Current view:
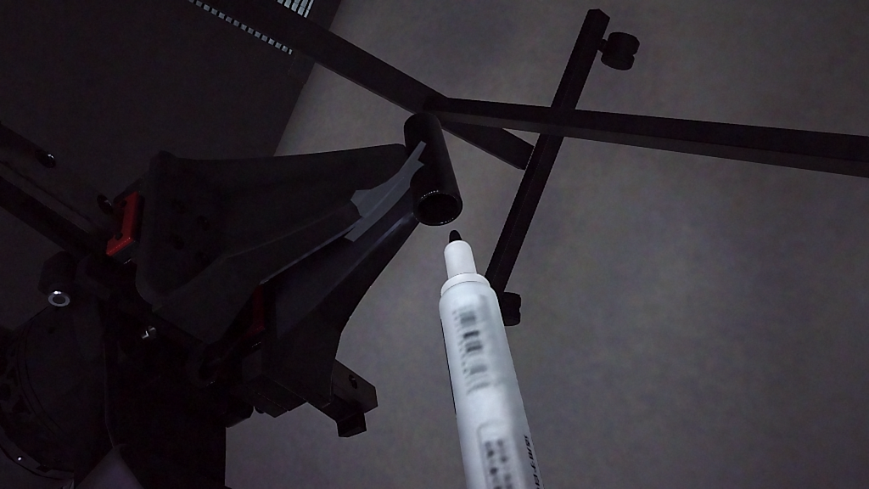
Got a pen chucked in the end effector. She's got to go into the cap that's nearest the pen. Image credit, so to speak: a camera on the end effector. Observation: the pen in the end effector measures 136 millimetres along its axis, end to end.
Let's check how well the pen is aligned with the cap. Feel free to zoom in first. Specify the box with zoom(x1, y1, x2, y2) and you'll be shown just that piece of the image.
zoom(350, 150, 520, 320)
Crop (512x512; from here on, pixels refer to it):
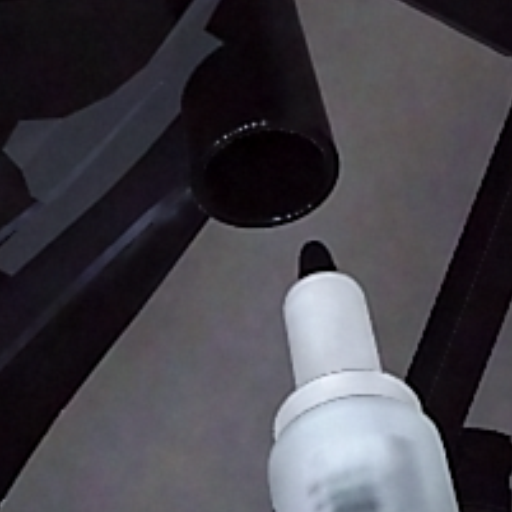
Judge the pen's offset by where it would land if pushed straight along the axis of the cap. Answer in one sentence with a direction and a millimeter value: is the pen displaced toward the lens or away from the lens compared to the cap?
It is displaced 2.5 mm away from the lens.
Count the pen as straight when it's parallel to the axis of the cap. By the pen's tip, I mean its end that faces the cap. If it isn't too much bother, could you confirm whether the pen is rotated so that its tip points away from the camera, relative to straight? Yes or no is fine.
Yes
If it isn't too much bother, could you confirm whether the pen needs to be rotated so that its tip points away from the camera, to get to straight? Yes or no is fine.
No
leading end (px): [312, 244]
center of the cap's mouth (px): [265, 177]
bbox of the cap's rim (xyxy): [204, 132, 327, 221]
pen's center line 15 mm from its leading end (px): [334, 358]
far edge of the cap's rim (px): [274, 219]
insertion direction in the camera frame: [-0.14, -0.74, 0.66]
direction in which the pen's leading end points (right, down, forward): [-0.12, -0.68, 0.73]
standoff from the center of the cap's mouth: 7.2 mm
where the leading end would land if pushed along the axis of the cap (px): [300, 189]
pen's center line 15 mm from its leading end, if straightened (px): [339, 368]
